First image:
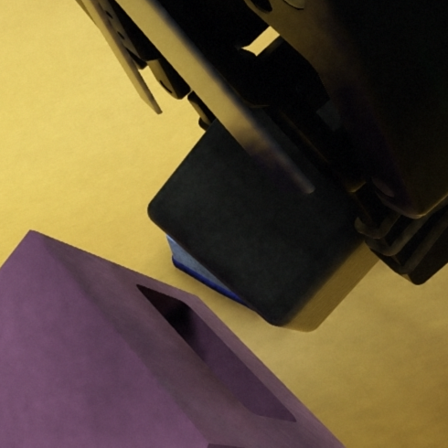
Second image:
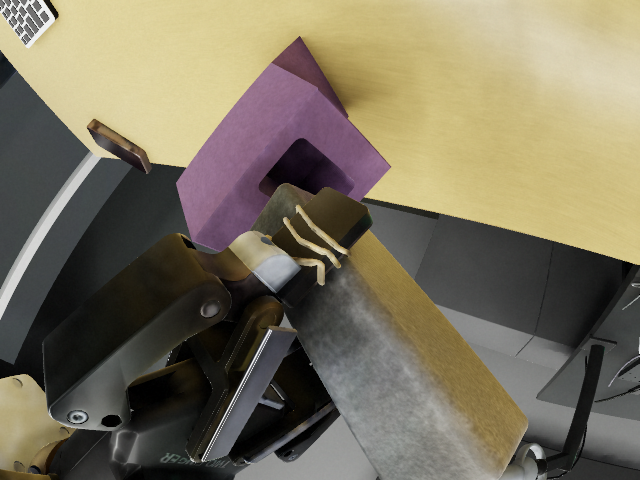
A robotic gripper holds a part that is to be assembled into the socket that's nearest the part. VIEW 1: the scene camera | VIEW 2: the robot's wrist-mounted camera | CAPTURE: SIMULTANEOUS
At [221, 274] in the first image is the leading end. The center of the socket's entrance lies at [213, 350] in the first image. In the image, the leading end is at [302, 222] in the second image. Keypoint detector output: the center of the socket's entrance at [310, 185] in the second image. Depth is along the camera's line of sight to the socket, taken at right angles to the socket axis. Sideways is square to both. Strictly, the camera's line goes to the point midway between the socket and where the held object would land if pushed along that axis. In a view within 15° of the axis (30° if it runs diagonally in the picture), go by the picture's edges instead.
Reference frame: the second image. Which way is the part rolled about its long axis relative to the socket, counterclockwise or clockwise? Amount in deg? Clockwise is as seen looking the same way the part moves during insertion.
Counterclockwise, 8°
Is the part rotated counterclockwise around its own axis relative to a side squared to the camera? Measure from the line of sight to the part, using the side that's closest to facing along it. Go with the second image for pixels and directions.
Yes
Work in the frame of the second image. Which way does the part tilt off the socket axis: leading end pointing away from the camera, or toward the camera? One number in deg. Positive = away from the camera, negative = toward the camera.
1
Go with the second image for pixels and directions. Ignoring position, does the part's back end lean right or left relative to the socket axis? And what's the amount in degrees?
Left, 1°
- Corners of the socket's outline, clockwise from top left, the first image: [131, 281], [185, 302], [301, 423], [250, 413]
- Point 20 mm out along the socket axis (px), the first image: [259, 299]
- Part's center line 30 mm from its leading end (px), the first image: [292, 189]
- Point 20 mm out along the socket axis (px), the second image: [329, 206]
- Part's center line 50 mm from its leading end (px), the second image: [357, 301]
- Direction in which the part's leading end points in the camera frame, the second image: [-0.45, -0.62, 0.64]
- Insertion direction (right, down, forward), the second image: [-0.47, -0.62, 0.63]
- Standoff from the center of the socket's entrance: 20.0 mm
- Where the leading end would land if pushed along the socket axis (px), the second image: [285, 199]
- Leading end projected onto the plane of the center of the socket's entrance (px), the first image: [175, 326]
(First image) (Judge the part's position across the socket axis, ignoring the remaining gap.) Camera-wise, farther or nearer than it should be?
Nearer
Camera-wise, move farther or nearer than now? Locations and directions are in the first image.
Farther
